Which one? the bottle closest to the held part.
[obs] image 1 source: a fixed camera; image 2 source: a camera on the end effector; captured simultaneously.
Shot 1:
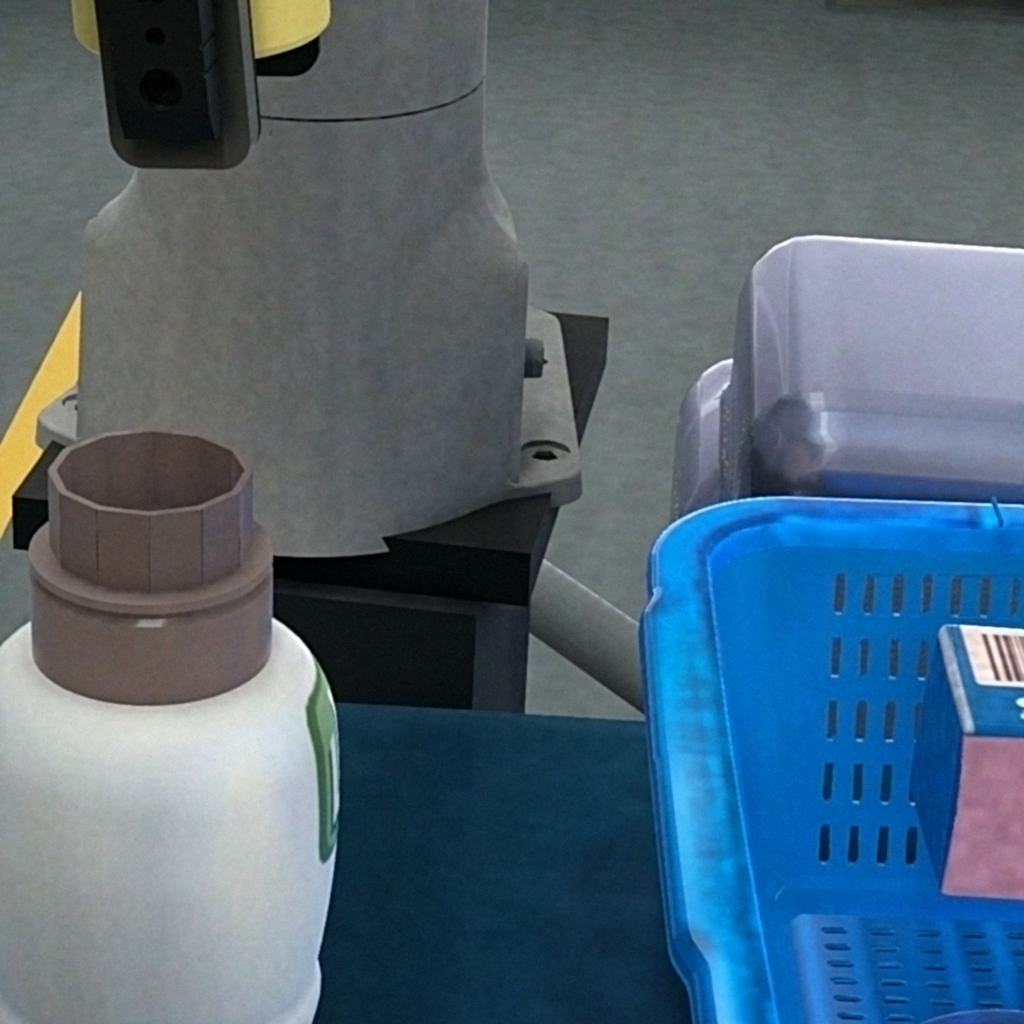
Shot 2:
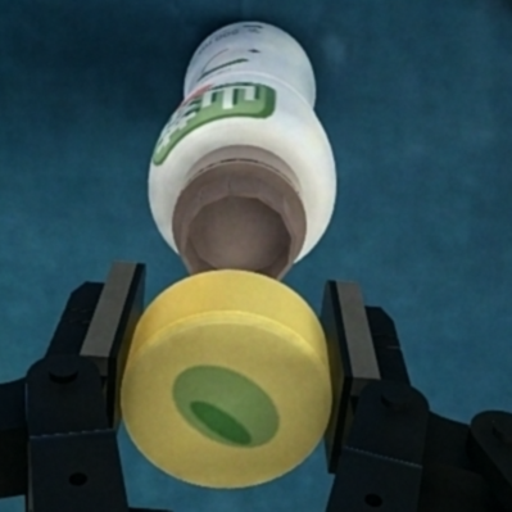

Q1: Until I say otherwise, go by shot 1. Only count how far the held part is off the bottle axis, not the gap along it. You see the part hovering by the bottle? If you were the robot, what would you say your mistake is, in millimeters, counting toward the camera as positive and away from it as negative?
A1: +2.3 mm
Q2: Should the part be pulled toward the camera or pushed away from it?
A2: pushed
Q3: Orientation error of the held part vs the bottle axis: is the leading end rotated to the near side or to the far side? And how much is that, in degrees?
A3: 1° to the near side
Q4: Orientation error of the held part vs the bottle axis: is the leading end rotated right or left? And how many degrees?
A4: 4° right
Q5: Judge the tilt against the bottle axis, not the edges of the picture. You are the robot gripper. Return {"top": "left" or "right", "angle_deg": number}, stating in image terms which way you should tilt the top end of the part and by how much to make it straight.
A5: {"top": "right", "angle_deg": 4}
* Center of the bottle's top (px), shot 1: (150, 470)
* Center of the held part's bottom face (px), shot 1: (203, 30)
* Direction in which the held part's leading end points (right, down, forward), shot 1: [0.03, 0.90, 0.44]
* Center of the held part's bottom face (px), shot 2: (229, 352)
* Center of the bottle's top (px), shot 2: (237, 245)
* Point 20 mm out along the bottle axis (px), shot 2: (235, 274)
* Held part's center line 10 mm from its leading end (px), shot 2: (227, 381)
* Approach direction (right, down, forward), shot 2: [-0.03, -0.28, 0.96]
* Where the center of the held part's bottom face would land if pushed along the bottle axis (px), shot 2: (240, 216)
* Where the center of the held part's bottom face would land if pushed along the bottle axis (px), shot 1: (204, 475)
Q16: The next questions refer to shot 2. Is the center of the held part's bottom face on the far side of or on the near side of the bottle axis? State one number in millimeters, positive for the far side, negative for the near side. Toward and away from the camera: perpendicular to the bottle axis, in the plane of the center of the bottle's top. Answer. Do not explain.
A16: -9.3
